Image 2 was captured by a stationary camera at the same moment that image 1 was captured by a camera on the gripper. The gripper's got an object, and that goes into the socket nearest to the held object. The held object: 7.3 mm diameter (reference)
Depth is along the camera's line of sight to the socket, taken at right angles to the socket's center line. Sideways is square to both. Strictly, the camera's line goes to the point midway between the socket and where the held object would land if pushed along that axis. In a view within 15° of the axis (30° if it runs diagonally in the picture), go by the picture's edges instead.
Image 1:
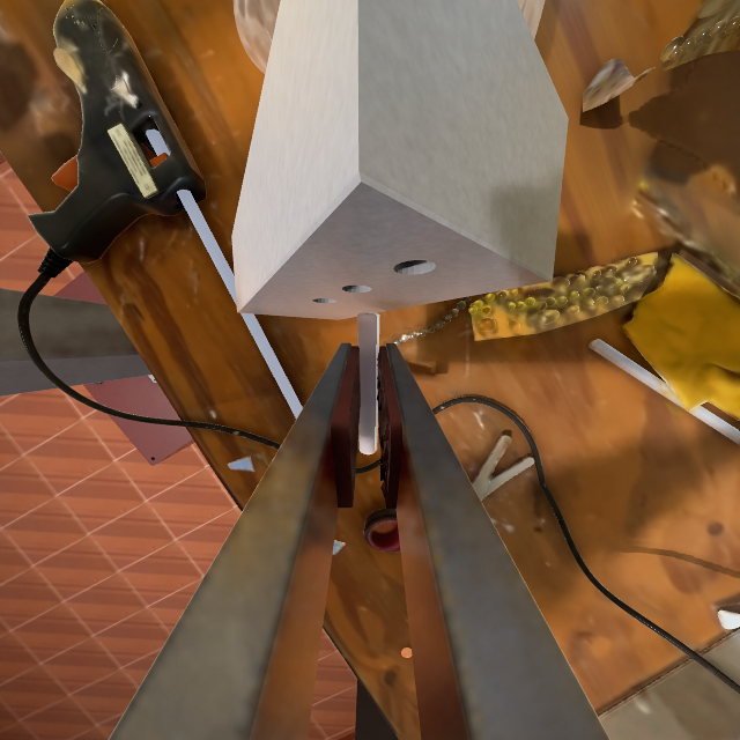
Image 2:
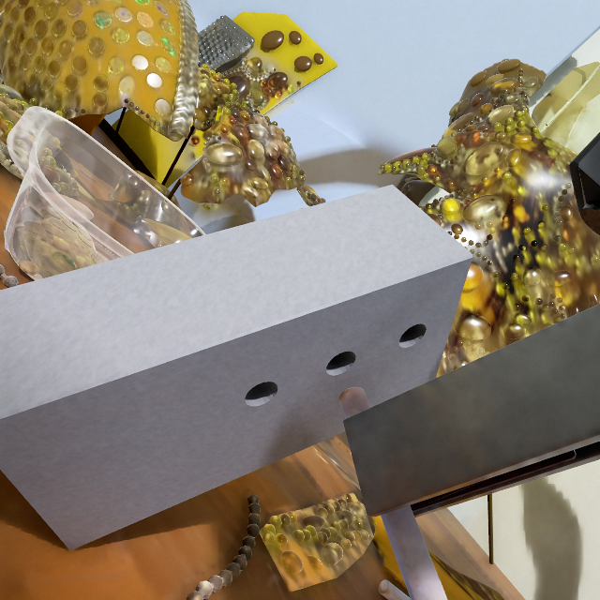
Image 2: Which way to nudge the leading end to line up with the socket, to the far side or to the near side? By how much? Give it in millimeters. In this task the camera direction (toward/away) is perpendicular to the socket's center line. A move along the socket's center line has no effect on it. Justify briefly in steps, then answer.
Image 2: leading end at [350, 393], socket at [341, 363]
Image 1: leading end at [368, 313], socket at [356, 289]
Let g be the gap along the axis, d the offset away from image 2's camera, and s the offset to the right in image 2
s ≈ -2.3 mm
In image 2 it looks 8.0 mm out along the axis: 0.85 g + 0.53 d + 0.01 s = 8.0
In image 1 it looks 3.7 mm across the axis (right is positive): 0.99 d + 0.17 s = 3.7
Solving: g = 6.9 mm, d = 4.1 mm
Final answer: 4.1 mm to the near side

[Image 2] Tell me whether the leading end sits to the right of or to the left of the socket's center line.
left

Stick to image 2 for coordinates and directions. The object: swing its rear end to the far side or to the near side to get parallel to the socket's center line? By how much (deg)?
3° to the near side

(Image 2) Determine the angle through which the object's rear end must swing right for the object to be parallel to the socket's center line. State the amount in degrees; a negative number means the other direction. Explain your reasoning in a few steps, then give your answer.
Leading end at [350, 393]
30 mm back along its center line: [392, 504]
If it were straight, that would be at [415, 490]
The difference has a component of 26.3 px left
At about 4.31 px/mm, that's 26.3 / 4.31 = 6.1 mm
Its rear end leans asin(6.1 / 30) = 12° that way, so its leading end points right
Final answer: 12

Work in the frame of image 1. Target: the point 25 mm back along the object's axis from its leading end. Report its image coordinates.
[368, 384]

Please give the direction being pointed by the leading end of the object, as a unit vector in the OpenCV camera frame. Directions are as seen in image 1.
[0.00, -0.95, -0.32]

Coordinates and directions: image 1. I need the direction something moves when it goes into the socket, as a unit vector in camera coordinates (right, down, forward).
[0.00, -0.99, -0.12]

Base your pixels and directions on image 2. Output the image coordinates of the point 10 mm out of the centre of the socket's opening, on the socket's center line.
[359, 391]

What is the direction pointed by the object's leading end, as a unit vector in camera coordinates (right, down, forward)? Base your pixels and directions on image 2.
[-0.27, -0.75, 0.60]

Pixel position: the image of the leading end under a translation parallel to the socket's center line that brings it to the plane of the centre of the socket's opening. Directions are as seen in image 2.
[338, 374]

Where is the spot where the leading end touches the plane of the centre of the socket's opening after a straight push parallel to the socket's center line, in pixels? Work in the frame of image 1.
[368, 291]
